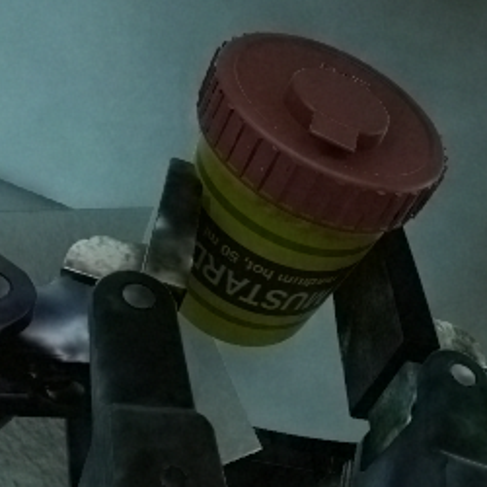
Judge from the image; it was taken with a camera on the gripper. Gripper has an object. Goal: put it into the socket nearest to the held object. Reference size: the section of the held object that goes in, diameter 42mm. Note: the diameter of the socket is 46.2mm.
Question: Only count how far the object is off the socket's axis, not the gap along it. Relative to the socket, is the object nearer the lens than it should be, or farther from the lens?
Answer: Farther

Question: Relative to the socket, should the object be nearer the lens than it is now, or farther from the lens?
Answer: Nearer

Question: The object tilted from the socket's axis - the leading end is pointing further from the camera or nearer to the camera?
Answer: further

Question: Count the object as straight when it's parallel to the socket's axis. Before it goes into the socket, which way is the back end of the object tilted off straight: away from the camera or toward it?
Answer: The back end is tilted 4° toward the camera.

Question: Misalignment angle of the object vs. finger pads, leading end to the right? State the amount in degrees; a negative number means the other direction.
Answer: -1

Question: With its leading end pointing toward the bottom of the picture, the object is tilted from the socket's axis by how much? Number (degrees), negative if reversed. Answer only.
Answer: 15

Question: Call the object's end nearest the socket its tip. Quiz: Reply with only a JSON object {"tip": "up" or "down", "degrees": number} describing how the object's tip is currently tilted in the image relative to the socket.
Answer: {"tip": "down", "degrees": 15}
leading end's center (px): (235, 282)
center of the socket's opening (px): (125, 362)
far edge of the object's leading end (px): (276, 248)
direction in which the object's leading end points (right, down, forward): [-0.35, 0.78, 0.52]
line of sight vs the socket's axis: 35°
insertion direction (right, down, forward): [-0.58, 0.62, 0.54]
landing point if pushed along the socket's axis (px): (158, 340)
